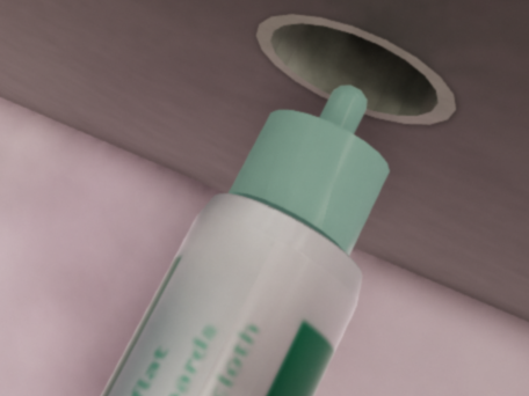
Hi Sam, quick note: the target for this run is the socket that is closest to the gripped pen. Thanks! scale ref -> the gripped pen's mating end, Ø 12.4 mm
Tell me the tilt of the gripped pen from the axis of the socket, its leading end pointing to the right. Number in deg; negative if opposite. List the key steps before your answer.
Leading end at (355, 88)
30 mm back along its center line: (232, 331)
If it were straight, that would be at (238, 335)
The difference has a component of 7.3 px to the left
At about 11.36 px/mm, that's 7.3 / 11.36 = 0.6 mm
Its back end leans asin(0.6 / 30) = 1° that way, so its leading end points to the right
So: 1
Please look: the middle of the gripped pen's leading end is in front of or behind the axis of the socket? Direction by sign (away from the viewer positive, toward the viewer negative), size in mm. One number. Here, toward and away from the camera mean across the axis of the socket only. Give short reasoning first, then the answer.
Leading end at (355, 88), socket at (350, 70)
Gap along the axis ≈ 0.4 mm
Pushed straight in, it lands at (356, 84)
Its miss has a component of 10.7 px away from the viewer
Scale that way ≈ 3.75 px/mm
Offset = 10.7 / 3.75 = 2.9 mm
So: 2.9
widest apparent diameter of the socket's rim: 179 px
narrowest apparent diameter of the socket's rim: 65 px
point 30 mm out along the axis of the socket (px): (231, 320)
